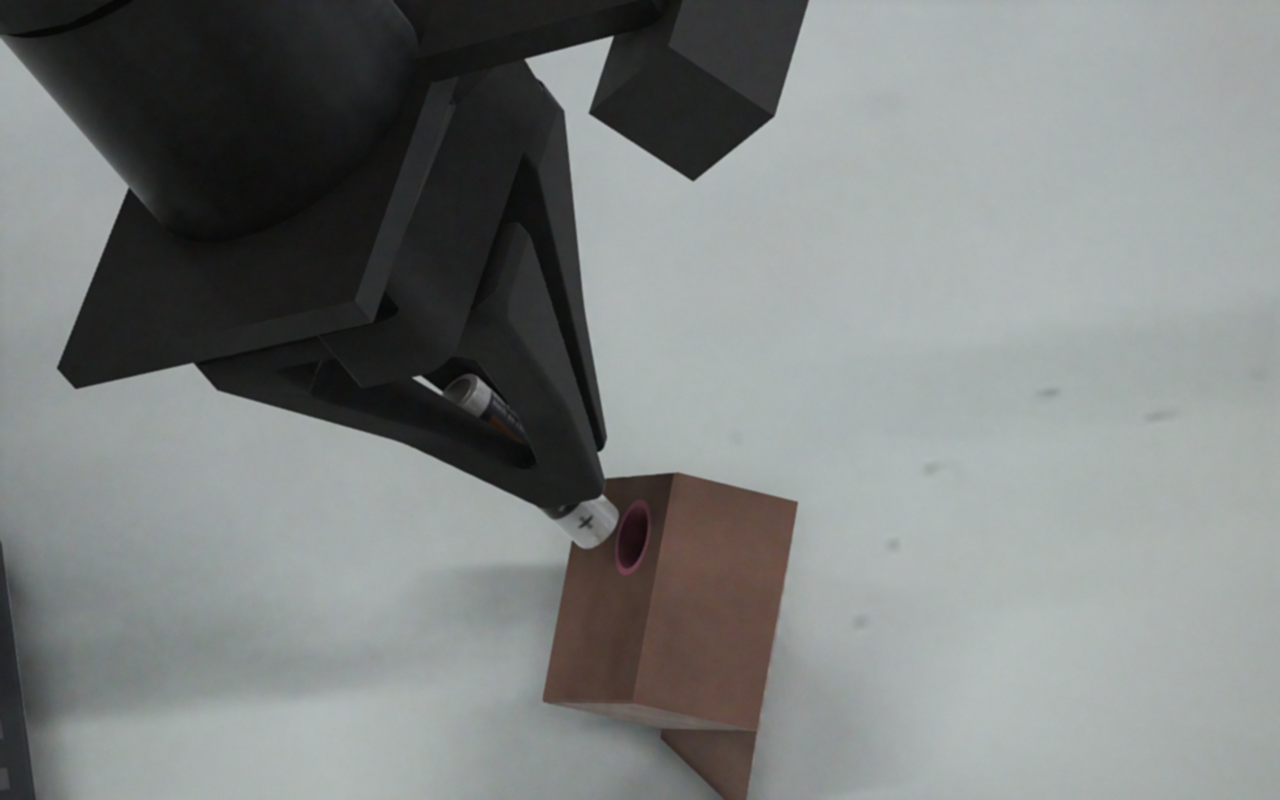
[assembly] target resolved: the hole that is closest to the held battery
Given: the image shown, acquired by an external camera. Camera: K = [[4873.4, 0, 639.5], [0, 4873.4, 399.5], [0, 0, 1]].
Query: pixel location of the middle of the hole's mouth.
[632, 537]
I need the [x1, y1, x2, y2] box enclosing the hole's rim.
[618, 506, 647, 568]
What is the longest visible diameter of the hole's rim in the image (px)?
64 px
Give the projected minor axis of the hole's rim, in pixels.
27 px
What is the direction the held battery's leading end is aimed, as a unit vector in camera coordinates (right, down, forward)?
[0.62, 0.60, 0.51]
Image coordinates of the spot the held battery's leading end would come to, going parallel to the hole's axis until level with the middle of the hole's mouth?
[633, 538]
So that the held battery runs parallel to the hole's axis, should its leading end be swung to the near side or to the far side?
Near side
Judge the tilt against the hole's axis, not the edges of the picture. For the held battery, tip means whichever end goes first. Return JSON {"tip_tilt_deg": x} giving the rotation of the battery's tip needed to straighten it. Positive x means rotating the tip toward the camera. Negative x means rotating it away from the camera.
{"tip_tilt_deg": 11}
